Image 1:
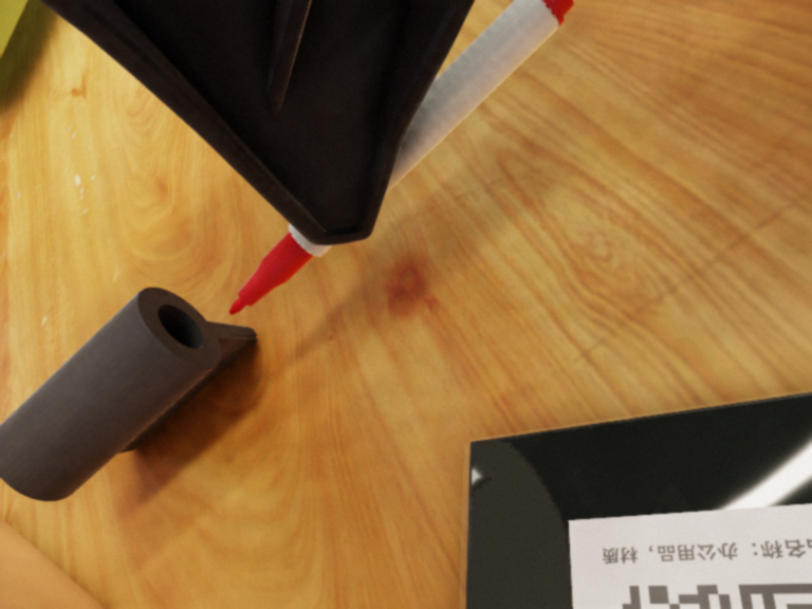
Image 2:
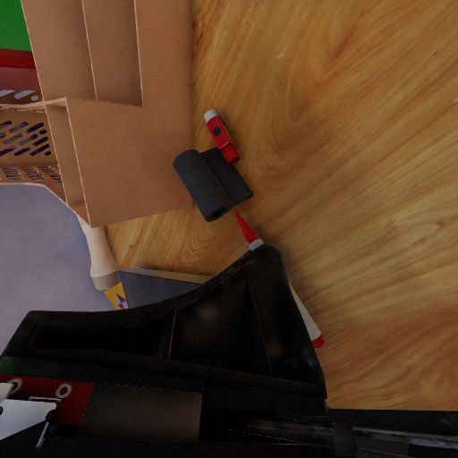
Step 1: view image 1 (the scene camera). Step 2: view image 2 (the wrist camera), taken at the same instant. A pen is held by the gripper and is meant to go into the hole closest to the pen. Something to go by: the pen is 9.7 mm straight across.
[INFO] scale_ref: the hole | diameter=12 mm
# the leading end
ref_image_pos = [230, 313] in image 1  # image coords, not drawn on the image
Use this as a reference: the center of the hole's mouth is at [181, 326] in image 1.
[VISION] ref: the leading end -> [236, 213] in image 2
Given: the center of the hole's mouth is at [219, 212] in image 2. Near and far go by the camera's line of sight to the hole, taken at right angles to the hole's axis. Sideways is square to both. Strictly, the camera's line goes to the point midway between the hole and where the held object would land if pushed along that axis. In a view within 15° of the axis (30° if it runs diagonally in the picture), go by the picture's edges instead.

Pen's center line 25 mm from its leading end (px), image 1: [307, 238]
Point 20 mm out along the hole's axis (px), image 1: [247, 265]
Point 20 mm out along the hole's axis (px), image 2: [234, 236]
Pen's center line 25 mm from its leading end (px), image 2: [255, 243]
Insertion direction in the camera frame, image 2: [-0.52, -0.82, 0.24]
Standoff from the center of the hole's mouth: 6.1 mm
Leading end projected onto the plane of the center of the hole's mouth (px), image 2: [231, 206]
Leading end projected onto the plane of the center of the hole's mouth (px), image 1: [212, 330]
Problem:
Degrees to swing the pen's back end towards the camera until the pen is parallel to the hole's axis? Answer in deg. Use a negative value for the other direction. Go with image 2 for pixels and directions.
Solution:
-2
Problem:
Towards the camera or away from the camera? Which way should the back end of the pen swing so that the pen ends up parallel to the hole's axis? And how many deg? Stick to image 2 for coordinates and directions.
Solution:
2° away
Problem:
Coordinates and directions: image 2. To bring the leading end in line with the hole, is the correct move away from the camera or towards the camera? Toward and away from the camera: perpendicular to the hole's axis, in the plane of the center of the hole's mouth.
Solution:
Towards
